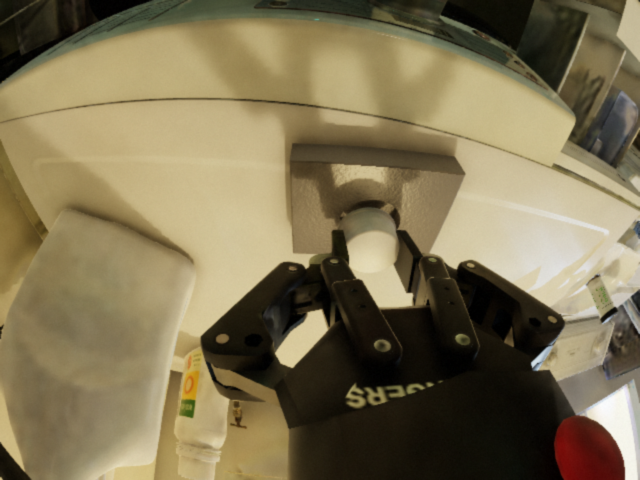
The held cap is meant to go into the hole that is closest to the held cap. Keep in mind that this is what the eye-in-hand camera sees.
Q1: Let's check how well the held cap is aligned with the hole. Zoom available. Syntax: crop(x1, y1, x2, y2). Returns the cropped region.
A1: crop(290, 150, 420, 280)
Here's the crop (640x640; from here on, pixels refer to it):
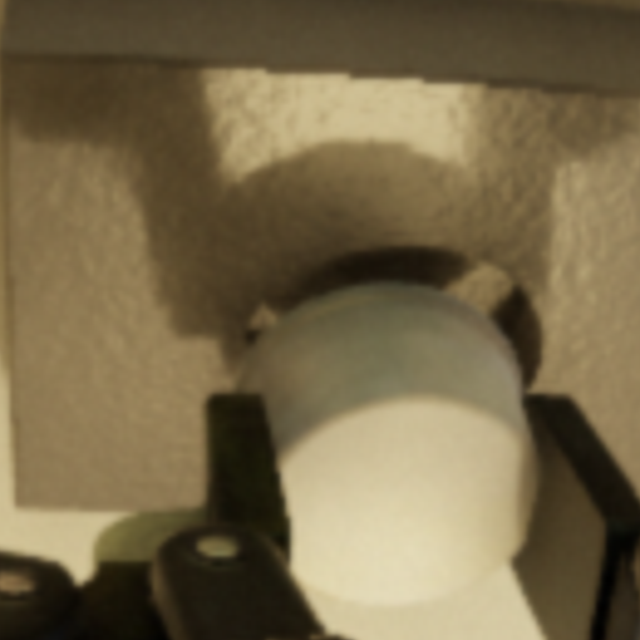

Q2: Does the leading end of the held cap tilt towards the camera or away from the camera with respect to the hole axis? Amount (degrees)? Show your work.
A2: If it were straight, the held cap would be seen about 47° from end-on
It's seen about 38° from end-on
Its rear end leans 47 - 38 = 9° towards the camera, so its leading end points away from the camera
Answer: Away, 9°

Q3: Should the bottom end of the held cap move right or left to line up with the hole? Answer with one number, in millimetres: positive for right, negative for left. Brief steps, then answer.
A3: Leading end at (376, 404), hole at (392, 362)
Gap along the axis ≈ 6.7 mm
Pushed straight in, it lands at (371, 367)
Its miss has a component of 21.7 px left
Scale that way ≈ 7.61 px/mm
Offset = 21.7 / 7.61 = 2.9 mm
Answer: +2.9

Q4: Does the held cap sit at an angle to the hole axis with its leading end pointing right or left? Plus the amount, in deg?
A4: Left, 3°

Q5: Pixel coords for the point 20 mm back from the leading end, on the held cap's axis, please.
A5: (398, 508)

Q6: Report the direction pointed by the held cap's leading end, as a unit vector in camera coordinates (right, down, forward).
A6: [0.00, -0.63, 0.78]

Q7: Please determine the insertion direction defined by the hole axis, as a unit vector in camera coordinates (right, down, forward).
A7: [0.01, -0.75, 0.66]

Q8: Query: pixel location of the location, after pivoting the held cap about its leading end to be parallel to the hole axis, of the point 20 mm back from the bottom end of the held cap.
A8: (393, 528)

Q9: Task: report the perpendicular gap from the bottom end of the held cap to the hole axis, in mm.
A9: 2.9 mm
